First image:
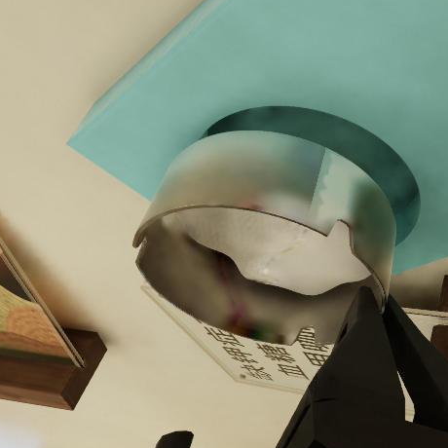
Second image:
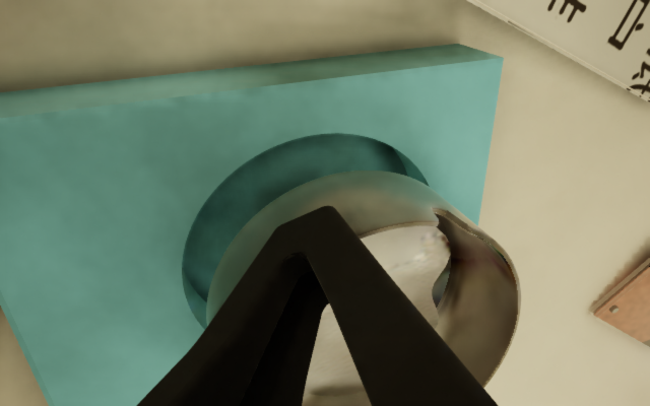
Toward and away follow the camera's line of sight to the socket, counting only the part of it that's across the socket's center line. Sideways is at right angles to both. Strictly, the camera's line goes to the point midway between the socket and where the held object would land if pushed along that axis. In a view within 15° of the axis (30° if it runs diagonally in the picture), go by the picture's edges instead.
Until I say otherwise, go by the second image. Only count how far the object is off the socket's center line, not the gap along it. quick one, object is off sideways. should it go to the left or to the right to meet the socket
to the left

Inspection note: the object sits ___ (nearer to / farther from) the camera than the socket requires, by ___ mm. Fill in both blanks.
Farther from, 6 mm
